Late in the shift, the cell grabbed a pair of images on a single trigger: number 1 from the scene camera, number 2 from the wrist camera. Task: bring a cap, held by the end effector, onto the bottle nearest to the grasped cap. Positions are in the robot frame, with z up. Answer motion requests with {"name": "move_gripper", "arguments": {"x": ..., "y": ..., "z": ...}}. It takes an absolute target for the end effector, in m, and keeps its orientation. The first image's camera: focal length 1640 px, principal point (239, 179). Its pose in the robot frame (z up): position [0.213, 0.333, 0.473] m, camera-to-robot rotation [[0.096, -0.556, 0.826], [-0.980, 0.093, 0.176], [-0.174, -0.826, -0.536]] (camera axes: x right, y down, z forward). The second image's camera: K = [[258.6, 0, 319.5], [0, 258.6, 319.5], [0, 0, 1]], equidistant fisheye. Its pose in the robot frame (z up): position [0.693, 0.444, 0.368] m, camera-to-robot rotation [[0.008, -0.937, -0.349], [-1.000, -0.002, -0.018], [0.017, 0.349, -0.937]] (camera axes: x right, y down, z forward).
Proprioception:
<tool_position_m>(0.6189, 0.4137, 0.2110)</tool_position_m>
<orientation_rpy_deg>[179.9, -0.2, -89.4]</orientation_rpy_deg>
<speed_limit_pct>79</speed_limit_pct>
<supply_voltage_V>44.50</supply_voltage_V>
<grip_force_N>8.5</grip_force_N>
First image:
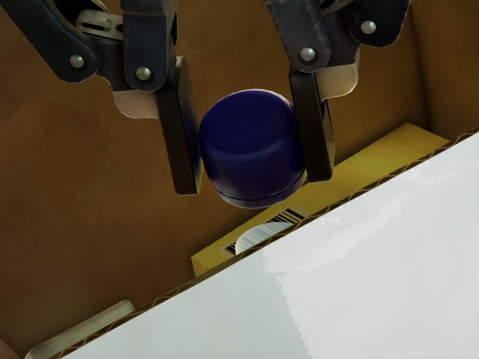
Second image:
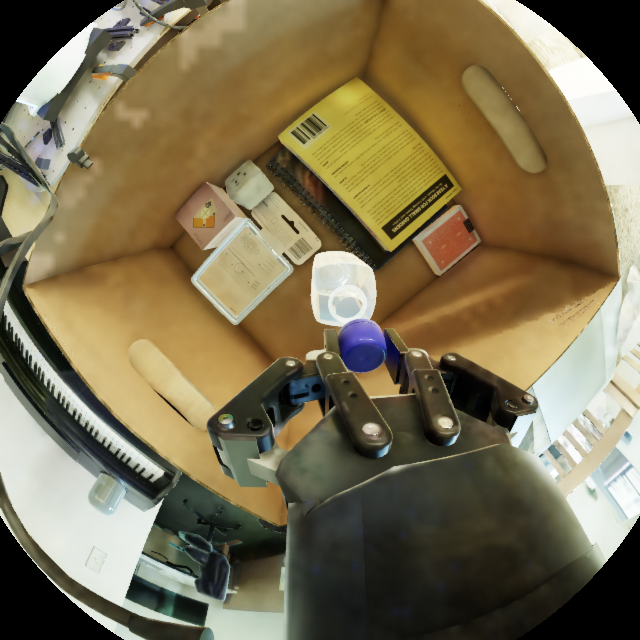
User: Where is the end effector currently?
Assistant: (0.6189, 0.4137, 0.2110)
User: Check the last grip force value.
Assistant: 8.5 N
